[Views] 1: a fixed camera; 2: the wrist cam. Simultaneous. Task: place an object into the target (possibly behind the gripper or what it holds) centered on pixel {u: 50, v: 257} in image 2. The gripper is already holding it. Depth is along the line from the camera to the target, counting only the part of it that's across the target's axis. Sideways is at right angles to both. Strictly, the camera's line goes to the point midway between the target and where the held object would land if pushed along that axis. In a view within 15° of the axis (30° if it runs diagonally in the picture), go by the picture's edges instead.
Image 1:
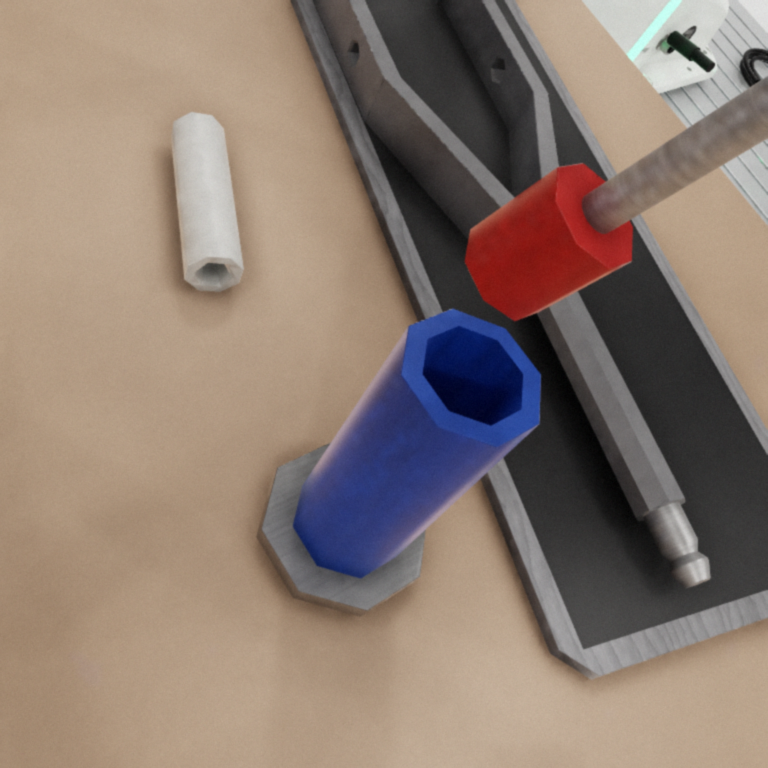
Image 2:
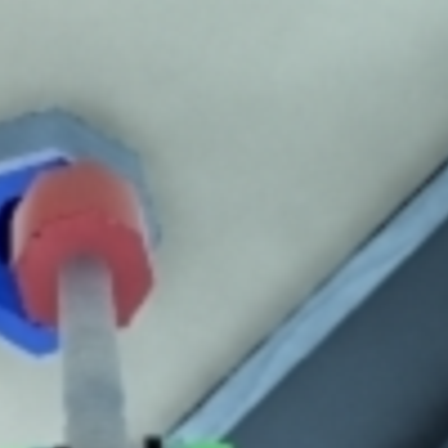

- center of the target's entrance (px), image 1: x=474, y=374
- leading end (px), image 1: x=503, y=272
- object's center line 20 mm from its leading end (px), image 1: x=591, y=217
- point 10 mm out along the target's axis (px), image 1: x=498, y=346
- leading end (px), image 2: x=79, y=221
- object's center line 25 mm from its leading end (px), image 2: x=84, y=288
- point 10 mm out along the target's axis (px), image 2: x=51, y=262
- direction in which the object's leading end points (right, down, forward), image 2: [-0.13, -0.33, 0.93]
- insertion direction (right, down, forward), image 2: [-0.15, -0.04, 0.99]
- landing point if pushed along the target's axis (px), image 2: x=74, y=212
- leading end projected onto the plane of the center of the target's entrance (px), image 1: x=450, y=342

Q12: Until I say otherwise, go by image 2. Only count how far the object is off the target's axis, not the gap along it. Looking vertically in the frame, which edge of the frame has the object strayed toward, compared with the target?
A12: The top edge

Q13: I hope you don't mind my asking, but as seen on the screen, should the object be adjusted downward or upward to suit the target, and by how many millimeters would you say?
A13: Downward, 7.2 mm

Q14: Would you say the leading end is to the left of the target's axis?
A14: no

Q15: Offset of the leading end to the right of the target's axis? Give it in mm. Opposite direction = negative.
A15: 3.9

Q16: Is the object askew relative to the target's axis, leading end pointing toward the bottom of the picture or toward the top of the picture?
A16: up

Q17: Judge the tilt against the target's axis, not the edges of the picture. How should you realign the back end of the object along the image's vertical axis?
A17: Tilt it up

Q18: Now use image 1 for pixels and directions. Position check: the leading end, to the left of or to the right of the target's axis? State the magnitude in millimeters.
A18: 7.7 mm left

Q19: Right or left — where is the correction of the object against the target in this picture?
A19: Right
